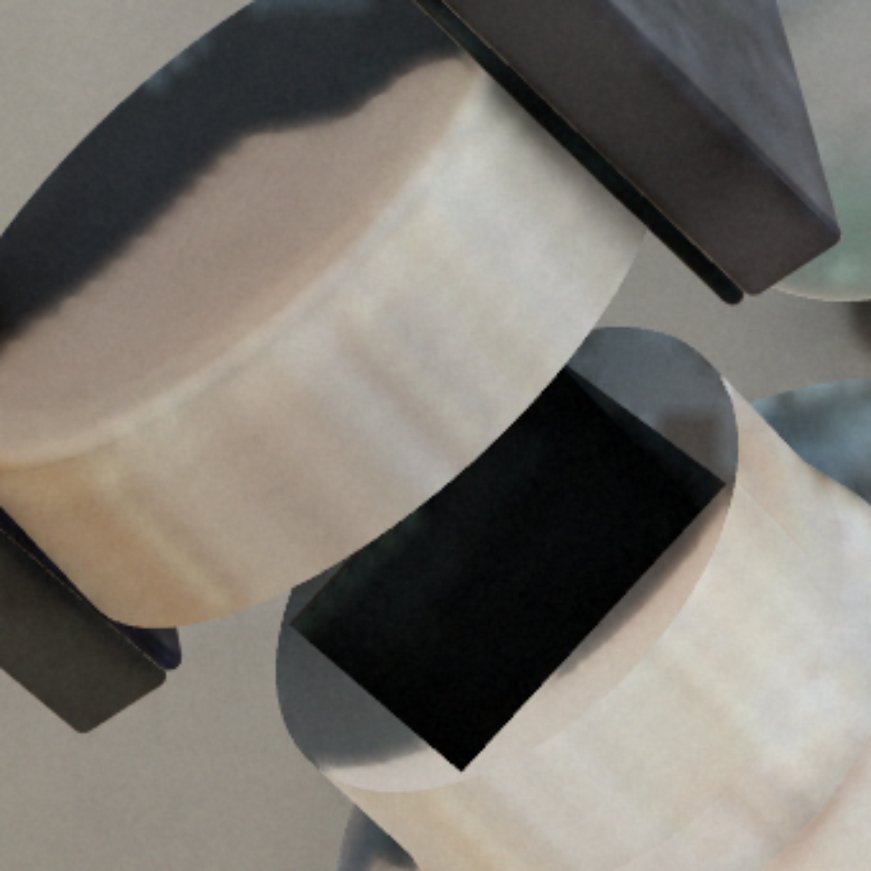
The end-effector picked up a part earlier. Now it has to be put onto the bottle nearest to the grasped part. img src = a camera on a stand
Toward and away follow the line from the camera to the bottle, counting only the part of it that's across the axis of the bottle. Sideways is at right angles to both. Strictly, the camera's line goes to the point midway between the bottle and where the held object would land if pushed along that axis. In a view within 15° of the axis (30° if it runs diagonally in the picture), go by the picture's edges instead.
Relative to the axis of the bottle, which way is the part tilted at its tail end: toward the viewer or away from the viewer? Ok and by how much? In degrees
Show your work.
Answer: If it were straight, the part would be seen about 56° from end-on
It's seen about 67° from end-on
Its tail end leans 67 - 56 = 11° away from the viewer, so its leading end points toward the viewer
=> 11° away
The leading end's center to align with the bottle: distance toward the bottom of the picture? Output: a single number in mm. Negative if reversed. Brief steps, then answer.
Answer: Leading end at (365, 355), bottle at (503, 555)
Gap along the axis ≈ 15.3 mm
Pushed straight on, it lands at (530, 519)
Its miss has a component of 44.3 px toward the top of the picture
Scale that way ≈ 18.31 px/mm
Offset = 44.3 / 18.31 = 2.4 mm
=> +2.4
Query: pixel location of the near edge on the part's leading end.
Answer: (476, 458)
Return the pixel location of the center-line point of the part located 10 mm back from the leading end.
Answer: (248, 223)
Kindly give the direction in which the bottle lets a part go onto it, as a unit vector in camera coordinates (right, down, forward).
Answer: [0.55, 0.56, 0.63]
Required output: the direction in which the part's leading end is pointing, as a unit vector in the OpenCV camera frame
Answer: [0.58, 0.67, 0.46]
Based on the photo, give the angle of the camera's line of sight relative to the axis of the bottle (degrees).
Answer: 54
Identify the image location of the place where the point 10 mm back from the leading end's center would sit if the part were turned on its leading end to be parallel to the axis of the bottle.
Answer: (252, 242)
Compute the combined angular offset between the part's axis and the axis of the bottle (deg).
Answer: 12
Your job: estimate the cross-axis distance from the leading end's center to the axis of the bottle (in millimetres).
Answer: 2.5
